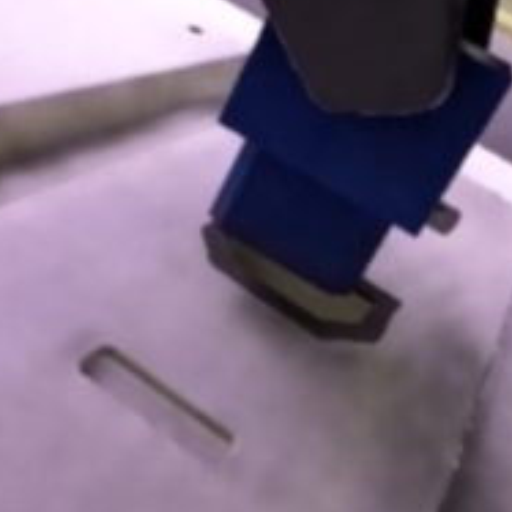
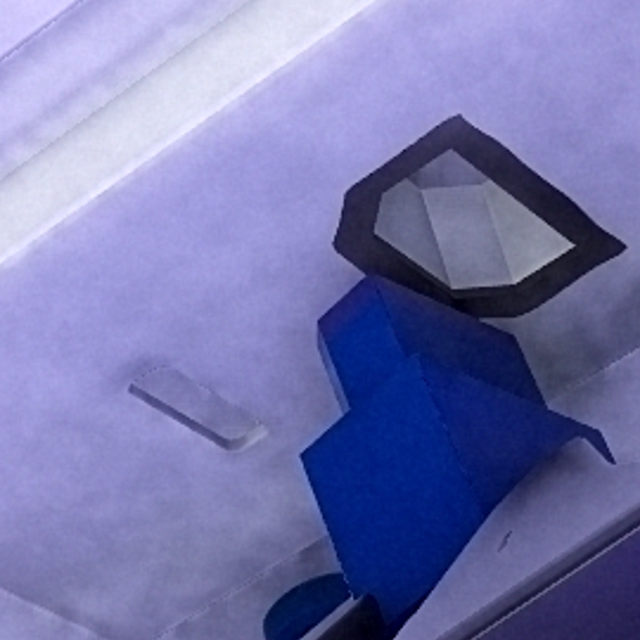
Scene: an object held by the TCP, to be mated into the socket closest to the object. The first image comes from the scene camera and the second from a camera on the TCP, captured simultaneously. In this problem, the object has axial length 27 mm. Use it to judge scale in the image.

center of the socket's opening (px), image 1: (297, 273)
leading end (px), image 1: (284, 247)
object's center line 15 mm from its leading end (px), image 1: (352, 123)
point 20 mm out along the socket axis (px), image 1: (371, 125)
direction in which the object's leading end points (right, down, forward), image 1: [-0.46, 0.83, 0.33]
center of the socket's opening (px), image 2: (468, 235)
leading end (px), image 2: (408, 337)
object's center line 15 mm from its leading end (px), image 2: (474, 491)
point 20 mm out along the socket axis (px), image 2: (537, 446)
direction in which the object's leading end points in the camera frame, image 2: [-0.26, -0.71, 0.66]
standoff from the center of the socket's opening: 6.1 mm
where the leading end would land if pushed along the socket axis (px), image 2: (390, 275)
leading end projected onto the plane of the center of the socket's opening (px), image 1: (262, 292)

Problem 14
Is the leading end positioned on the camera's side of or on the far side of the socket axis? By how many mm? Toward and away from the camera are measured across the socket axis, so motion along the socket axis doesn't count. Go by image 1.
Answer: camera's side, 6.4 mm

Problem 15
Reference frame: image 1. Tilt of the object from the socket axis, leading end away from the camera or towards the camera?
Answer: towards

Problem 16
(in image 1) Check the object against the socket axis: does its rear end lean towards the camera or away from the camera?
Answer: away

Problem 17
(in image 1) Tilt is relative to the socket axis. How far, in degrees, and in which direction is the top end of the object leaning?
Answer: 2.6° to the right

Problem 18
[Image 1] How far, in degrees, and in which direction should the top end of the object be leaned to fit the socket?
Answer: 2.6° to the left
